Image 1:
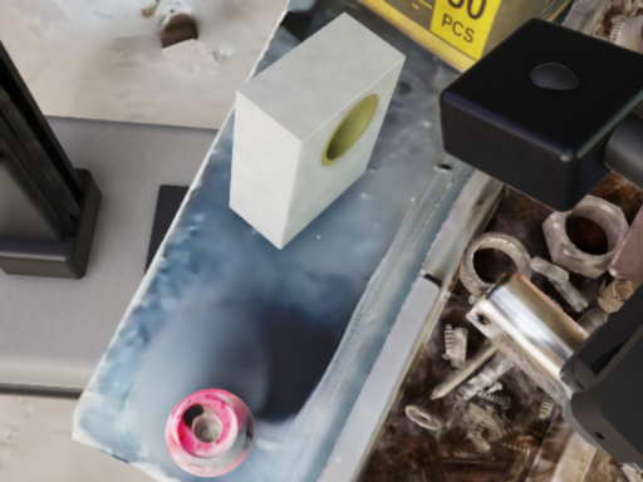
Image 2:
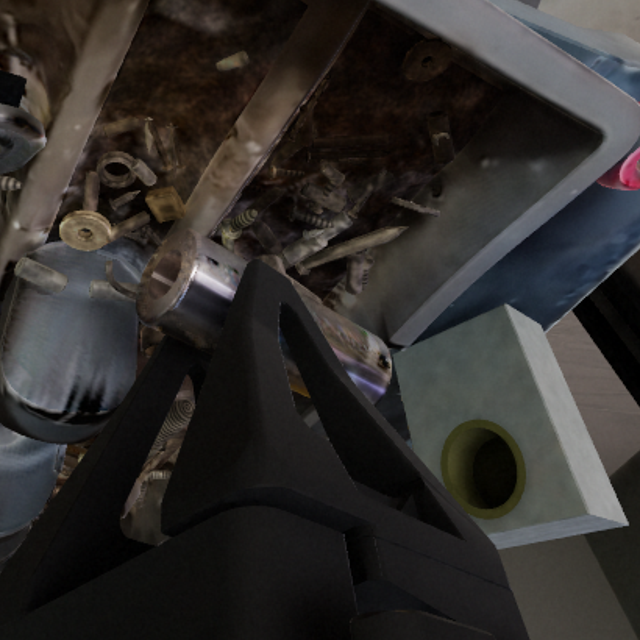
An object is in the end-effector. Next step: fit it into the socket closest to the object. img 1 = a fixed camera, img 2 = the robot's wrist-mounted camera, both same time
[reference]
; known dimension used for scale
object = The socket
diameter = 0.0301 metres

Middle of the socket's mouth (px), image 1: (350, 131)
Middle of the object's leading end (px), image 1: (488, 291)
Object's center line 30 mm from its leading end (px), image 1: (547, 343)
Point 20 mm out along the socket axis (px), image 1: (387, 159)
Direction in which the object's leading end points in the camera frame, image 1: [-0.72, -0.67, 0.20]
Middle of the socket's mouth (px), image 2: (480, 467)
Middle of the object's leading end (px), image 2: (359, 373)
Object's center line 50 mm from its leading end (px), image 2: (251, 320)
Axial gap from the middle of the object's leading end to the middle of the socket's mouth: 84 mm
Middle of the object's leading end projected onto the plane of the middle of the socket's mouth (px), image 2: (492, 424)
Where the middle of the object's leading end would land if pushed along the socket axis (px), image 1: (328, 164)

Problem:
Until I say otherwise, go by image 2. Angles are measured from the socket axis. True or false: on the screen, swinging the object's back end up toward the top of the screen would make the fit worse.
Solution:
True

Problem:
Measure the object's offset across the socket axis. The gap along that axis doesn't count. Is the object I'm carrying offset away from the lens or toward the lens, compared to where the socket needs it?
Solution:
It's offset toward the lens.

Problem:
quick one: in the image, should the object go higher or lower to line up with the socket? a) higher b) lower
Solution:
b

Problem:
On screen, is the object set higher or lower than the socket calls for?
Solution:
higher

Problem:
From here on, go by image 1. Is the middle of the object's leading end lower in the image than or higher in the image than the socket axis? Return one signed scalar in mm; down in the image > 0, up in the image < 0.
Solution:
+16

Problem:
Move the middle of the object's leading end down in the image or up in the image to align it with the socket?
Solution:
Up
